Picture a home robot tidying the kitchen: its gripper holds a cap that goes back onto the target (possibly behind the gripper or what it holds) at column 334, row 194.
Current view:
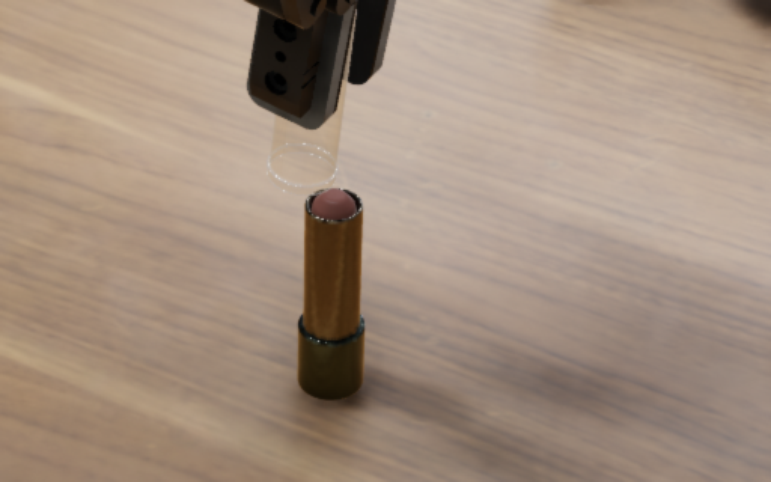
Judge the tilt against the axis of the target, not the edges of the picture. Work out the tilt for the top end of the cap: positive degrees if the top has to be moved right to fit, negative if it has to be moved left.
-4.9°
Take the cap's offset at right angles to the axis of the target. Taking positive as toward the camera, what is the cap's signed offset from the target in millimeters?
-5 mm
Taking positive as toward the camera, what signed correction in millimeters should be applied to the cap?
+5 mm
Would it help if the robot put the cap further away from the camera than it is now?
No
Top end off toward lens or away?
toward
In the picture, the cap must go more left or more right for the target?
More right
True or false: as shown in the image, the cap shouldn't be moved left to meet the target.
True
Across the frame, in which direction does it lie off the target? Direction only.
left
